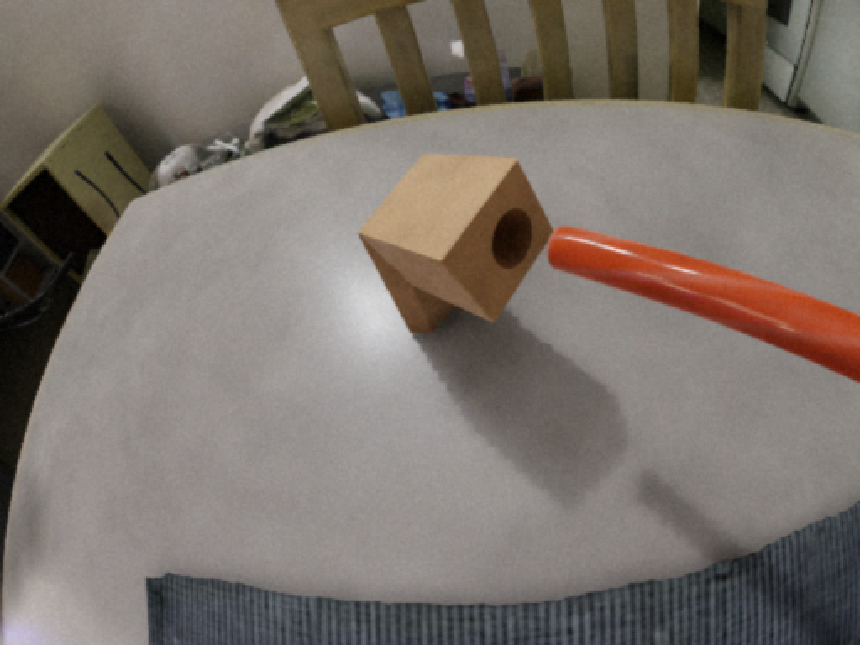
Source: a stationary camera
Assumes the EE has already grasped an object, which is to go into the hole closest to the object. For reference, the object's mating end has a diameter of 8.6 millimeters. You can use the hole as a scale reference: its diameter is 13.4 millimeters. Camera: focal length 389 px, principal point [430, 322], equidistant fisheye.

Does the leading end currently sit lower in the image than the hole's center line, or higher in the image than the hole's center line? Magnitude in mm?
higher, 0.8 mm
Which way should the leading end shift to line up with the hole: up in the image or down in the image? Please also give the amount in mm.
down, 0.8 mm
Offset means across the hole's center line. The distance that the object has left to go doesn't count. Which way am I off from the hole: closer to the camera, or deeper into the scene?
Closer to the camera.
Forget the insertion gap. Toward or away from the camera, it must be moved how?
Away from the camera
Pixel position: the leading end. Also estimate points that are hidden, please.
[559, 247]
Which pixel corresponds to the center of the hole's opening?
[513, 239]
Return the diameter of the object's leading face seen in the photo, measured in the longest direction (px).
45 px
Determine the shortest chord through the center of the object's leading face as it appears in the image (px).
24 px
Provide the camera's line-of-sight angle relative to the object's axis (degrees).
57°
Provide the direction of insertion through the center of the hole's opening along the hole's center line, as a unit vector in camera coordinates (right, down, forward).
[-0.62, -0.34, 0.70]
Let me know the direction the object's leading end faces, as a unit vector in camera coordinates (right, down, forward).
[-0.61, -0.32, 0.73]
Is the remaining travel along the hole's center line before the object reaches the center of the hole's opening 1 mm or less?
no
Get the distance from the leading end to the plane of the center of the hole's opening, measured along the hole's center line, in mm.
12.9 mm
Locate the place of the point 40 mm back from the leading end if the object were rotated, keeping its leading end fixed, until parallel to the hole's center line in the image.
[767, 318]
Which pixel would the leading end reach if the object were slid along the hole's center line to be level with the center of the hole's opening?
[508, 233]
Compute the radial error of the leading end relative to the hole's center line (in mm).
2.2 mm
